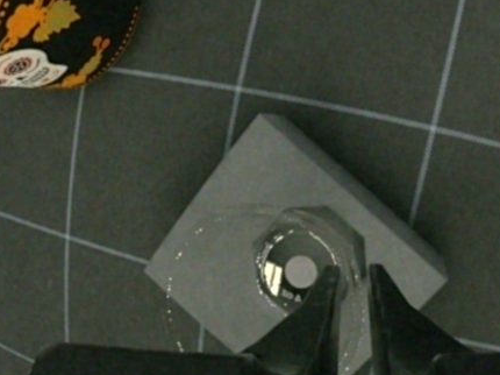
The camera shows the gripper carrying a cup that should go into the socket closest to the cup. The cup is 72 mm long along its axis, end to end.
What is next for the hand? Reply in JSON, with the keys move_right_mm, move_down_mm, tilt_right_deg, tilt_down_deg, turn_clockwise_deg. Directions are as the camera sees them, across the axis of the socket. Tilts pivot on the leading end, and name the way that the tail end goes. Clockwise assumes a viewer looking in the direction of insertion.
{"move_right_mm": 0.8, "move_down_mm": -1.1, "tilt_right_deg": -1, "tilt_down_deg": 7, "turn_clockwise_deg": 0}
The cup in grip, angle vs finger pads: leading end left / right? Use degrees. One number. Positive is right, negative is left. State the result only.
5
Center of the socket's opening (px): [308, 263]
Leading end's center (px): [304, 269]
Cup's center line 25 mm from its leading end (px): [291, 280]
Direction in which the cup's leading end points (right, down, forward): [0.07, -0.07, 0.99]
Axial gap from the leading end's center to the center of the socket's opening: 6 mm
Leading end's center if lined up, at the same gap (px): [306, 267]
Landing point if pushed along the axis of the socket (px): [307, 265]
